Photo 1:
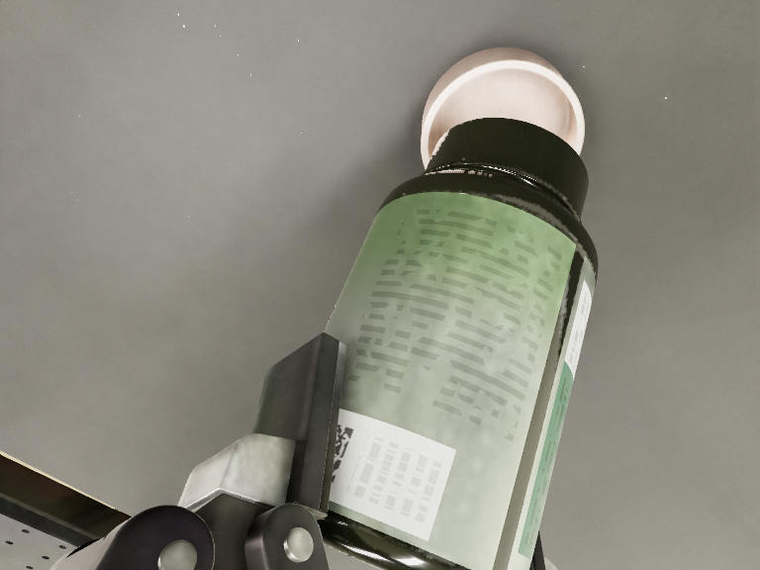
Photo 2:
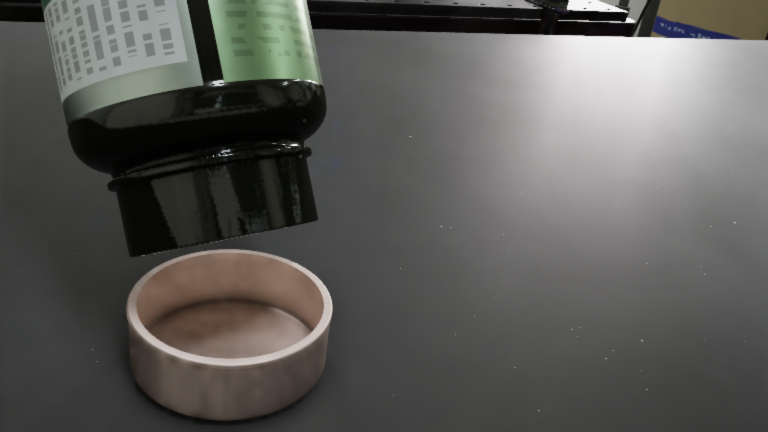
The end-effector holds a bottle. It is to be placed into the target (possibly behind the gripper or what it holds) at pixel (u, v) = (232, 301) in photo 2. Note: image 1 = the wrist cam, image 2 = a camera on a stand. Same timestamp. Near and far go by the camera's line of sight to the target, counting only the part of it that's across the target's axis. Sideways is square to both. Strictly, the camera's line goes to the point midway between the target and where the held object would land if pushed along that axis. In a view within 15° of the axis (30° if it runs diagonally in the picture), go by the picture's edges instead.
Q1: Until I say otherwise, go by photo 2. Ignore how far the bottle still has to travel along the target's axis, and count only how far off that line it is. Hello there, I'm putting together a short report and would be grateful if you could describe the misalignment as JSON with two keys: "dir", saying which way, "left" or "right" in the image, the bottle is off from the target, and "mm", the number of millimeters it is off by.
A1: {"dir": "left", "mm": 2}

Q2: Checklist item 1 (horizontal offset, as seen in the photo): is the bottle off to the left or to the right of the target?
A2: Left

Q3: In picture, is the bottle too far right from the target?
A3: No

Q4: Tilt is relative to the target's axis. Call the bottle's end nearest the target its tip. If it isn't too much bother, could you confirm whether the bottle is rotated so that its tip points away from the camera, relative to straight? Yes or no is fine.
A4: No

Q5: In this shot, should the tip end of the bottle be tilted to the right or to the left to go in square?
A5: It should be tilted to the left.

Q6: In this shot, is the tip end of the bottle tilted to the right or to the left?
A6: It's tilted to the right.

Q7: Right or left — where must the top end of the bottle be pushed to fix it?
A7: It must be pushed to the right.

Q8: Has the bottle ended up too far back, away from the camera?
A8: Yes
